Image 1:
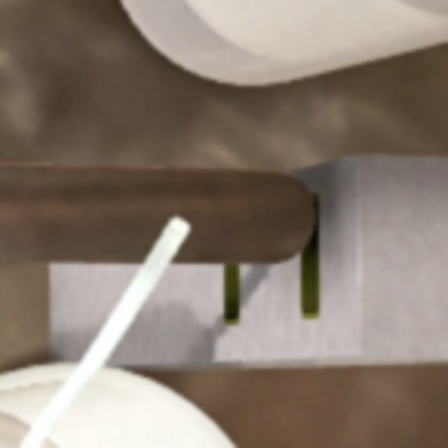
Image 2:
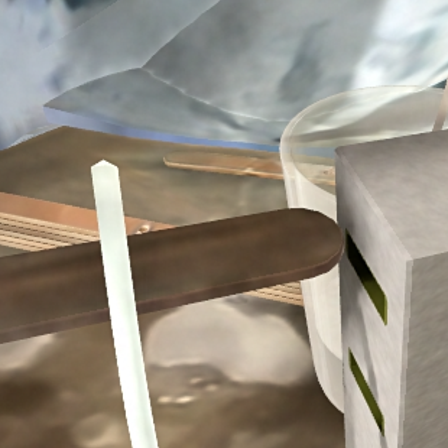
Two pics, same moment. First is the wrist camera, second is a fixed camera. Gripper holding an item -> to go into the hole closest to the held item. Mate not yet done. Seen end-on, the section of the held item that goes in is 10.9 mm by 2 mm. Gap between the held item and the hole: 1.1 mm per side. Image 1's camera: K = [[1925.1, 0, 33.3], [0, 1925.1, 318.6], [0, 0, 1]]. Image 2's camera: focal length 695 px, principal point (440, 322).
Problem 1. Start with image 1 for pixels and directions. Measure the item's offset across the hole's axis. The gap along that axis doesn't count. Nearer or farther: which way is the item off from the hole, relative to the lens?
Nearer
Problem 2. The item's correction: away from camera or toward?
Away from the camera.
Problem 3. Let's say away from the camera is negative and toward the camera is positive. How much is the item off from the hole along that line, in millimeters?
+3 mm
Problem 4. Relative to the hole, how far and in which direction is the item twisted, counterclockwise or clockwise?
It's twisted 7° clockwise.
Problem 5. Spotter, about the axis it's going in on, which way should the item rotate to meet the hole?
Counterclockwise
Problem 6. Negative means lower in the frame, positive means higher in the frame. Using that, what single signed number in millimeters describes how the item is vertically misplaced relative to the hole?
+5 mm
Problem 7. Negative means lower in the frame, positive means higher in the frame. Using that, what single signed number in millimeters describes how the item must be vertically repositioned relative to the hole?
-5 mm
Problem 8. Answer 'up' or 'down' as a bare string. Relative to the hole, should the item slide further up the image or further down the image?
down
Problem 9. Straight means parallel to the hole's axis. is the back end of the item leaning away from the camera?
no
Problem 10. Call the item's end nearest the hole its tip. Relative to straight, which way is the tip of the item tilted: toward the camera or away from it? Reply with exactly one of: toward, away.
away
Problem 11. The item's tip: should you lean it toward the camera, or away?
toward
